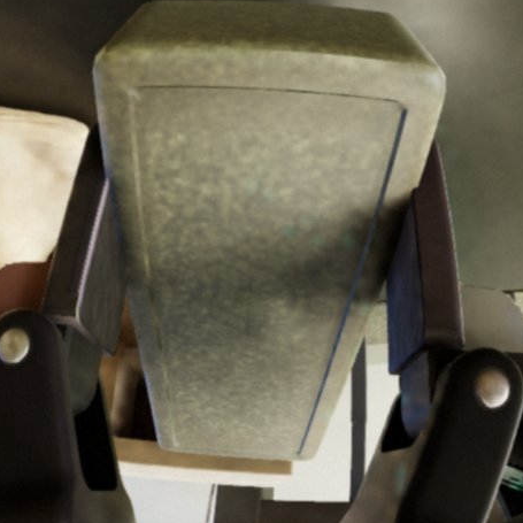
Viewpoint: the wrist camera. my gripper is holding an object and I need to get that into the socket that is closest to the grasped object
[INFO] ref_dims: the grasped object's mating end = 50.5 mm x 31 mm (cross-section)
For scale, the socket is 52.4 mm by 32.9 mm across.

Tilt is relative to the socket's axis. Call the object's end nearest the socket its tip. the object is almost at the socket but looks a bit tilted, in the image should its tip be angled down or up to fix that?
its tip should be angled up.
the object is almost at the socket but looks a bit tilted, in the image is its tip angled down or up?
its tip is angled down.
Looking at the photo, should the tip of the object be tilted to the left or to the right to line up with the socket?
To the right.
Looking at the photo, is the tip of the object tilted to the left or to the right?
To the left.
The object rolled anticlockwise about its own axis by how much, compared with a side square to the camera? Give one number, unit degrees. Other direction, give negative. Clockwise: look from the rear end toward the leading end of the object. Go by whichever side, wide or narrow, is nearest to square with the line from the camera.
1
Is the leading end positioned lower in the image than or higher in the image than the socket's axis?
Lower
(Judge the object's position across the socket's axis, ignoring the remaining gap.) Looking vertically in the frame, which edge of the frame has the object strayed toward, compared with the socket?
The bottom edge
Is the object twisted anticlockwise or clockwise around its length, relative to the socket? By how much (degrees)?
Clockwise, 1°
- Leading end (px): [237, 417]
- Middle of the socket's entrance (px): [187, 396]
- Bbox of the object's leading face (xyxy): [164, 375, 308, 462]
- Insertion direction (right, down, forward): [0.06, 0.45, 0.89]
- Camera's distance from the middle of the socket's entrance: 16.7 cm
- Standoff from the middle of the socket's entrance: 3 mm
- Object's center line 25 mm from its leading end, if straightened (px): [239, 398]
